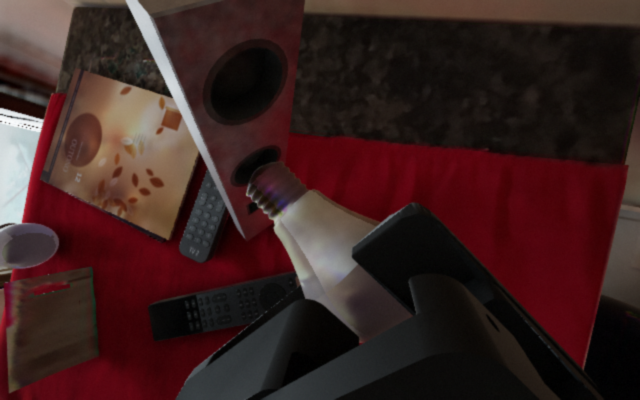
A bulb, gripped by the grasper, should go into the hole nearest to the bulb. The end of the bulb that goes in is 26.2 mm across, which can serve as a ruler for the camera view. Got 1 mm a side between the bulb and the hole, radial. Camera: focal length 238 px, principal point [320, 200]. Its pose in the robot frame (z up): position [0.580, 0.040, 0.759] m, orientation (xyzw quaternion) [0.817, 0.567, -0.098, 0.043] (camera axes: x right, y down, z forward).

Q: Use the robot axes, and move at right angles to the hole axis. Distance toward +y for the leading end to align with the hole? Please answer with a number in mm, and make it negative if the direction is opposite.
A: 0
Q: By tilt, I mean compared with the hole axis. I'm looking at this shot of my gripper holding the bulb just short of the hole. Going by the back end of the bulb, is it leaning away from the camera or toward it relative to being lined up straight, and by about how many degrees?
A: Away from the camera, 7°
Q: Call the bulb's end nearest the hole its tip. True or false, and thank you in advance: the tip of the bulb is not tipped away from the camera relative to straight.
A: True
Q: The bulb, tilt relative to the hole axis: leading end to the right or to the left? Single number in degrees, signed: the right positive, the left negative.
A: -5
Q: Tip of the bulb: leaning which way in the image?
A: Left
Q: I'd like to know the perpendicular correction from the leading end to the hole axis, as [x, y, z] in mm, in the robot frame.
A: [0.1, -0.2, -4.8]
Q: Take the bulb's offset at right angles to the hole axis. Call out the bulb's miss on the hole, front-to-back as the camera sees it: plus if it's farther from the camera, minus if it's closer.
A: -5 mm
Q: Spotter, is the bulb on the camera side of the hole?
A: Yes
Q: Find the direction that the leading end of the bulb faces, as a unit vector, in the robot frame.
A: [-0.91, -0.39, 0.14]
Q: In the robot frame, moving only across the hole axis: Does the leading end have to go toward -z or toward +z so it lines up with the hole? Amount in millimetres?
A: 5 mm -z
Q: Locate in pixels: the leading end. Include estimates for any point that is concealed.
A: [258, 171]
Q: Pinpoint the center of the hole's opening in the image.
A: [257, 167]
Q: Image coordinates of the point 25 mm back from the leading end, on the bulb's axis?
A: [290, 204]
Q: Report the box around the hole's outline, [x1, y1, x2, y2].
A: [234, 148, 277, 184]
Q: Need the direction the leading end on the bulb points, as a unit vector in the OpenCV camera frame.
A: [-0.70, -0.72, 0.03]
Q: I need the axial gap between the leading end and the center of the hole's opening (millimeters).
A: 4
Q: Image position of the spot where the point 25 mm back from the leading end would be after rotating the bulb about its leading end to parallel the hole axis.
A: [286, 206]
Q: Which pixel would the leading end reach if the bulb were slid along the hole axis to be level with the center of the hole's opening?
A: [253, 165]
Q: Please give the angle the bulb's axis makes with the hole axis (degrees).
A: 9
